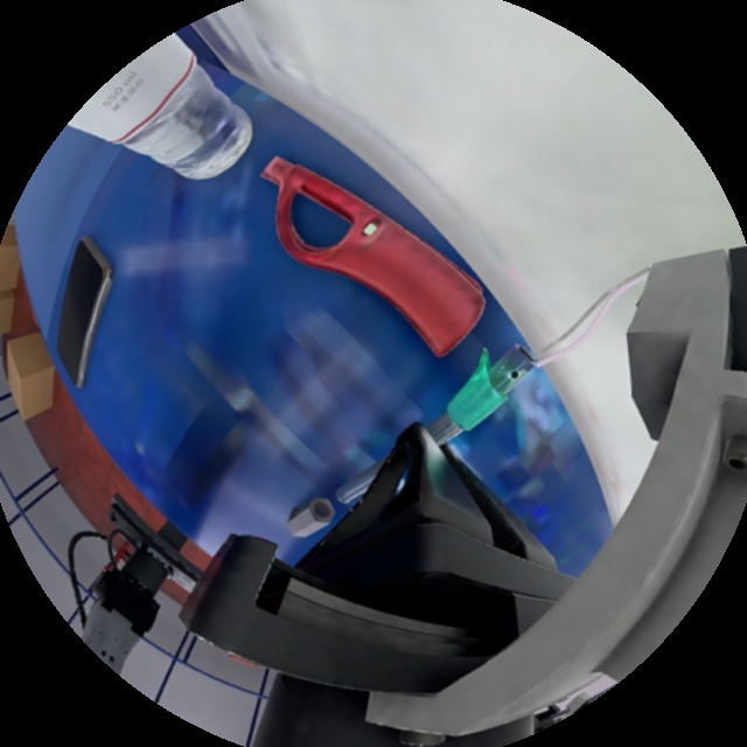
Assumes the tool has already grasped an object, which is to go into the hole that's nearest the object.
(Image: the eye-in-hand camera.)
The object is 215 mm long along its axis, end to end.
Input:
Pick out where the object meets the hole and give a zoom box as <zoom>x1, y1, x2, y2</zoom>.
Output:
<zoom>270, 450, 390, 570</zoom>
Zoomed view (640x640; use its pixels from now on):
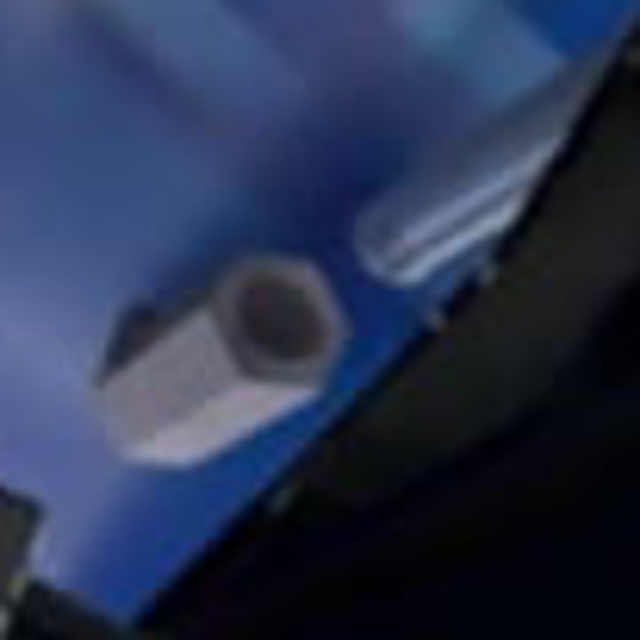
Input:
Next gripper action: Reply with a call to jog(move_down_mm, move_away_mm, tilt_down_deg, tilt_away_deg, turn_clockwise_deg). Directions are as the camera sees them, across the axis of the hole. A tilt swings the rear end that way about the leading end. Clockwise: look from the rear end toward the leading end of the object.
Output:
jog(-0.3, -4.6, -2, 2, 0)
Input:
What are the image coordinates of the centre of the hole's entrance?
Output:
(280, 320)
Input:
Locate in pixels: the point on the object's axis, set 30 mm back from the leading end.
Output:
(523, 157)
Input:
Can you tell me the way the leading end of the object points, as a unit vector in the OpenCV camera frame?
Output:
[-0.55, 0.63, 0.55]
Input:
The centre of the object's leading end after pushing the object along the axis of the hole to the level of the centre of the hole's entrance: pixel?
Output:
(306, 304)
